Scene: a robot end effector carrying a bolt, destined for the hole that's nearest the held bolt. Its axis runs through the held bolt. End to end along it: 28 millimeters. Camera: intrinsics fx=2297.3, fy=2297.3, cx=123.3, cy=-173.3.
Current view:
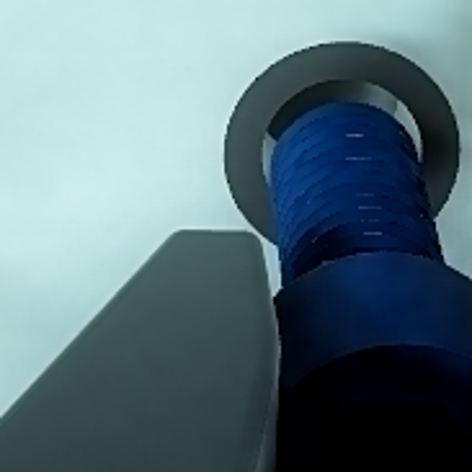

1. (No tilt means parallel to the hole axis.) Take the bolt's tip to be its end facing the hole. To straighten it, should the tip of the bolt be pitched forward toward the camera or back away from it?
The tip should be pitched back away from the camera.
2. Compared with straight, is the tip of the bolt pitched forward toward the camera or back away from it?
The tip is pitched forward toward the camera.
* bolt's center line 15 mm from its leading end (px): (369, 307)
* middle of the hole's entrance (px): (342, 154)
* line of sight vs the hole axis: 23°
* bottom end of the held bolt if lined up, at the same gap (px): (345, 166)
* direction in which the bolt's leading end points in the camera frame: [0.00, -0.33, 0.94]
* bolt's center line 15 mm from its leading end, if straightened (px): (373, 285)
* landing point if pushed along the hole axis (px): (339, 151)
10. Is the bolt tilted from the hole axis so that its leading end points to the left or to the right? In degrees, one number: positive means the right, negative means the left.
2
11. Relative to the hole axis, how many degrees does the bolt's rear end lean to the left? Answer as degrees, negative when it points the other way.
2
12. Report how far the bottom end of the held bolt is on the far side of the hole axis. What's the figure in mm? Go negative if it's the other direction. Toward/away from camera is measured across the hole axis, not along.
-0.2
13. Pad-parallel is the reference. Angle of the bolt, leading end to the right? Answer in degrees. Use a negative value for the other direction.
0
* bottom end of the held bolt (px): (342, 163)
